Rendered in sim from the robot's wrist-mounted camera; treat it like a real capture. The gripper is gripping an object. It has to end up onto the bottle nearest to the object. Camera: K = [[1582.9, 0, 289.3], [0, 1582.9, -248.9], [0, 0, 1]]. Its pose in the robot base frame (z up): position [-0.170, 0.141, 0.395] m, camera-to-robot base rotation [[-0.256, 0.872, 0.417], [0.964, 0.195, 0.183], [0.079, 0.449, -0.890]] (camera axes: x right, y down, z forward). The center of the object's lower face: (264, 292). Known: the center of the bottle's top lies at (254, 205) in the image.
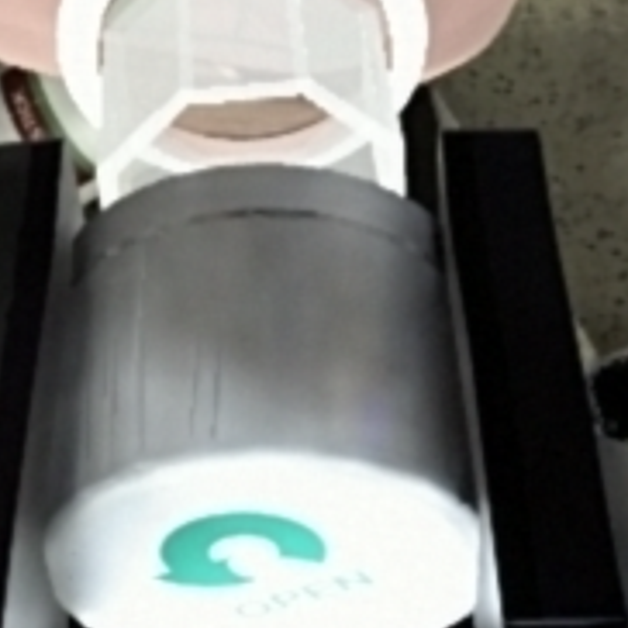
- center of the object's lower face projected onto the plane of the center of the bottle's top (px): (260, 242)
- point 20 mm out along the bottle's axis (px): (272, 417)

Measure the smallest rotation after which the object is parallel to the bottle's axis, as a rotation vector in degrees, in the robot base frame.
[-1, -11, 0]

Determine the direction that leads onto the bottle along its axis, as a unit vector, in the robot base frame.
[0.00, 0.00, -1.00]

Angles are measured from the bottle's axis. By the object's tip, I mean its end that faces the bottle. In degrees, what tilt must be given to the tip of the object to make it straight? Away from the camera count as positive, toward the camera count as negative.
+11°

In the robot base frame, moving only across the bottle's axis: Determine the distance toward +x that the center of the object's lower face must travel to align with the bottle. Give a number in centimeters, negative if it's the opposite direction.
-0.4

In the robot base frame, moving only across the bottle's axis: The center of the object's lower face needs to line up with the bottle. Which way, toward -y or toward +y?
-y

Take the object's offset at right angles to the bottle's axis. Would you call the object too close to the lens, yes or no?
No

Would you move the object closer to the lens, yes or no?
Yes
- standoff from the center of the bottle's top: 0.5 cm
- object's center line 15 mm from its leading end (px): (264, 485)
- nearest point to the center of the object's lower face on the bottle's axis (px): (259, 254)
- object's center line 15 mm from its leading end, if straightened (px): (279, 459)
